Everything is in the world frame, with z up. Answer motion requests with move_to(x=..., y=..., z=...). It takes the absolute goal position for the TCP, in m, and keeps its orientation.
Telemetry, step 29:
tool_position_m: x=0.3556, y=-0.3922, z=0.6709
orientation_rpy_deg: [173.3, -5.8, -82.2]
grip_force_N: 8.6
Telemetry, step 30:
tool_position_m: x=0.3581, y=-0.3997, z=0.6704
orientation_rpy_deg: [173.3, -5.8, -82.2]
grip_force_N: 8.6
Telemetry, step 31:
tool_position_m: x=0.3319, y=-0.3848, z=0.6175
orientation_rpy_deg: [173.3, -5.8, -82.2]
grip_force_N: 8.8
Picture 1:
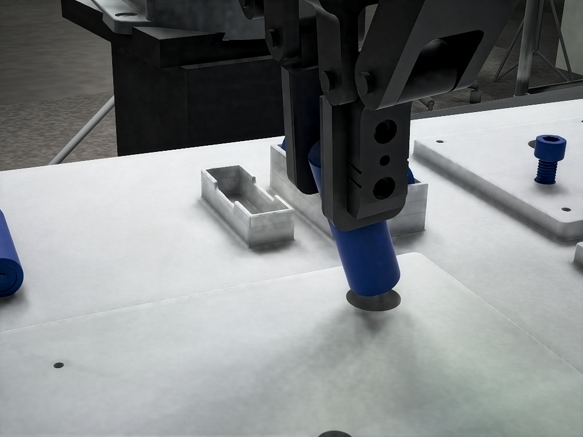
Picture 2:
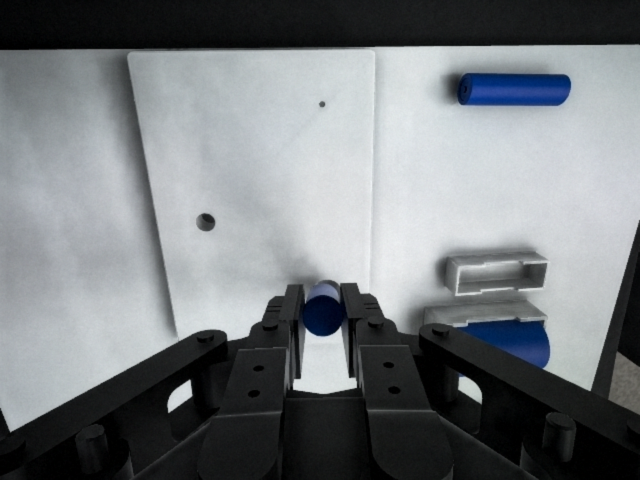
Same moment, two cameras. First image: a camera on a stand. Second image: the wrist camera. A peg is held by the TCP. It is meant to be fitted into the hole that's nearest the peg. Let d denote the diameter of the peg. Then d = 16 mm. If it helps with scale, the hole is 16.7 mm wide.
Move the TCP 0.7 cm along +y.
move_to(x=0.3319, y=-0.3778, z=0.6175)
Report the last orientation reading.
[173.3, -5.8, -82.2]
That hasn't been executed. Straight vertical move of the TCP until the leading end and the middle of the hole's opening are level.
move_to(x=0.3319, y=-0.3848, z=0.6094)
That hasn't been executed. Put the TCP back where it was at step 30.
move_to(x=0.3581, y=-0.3997, z=0.6704)
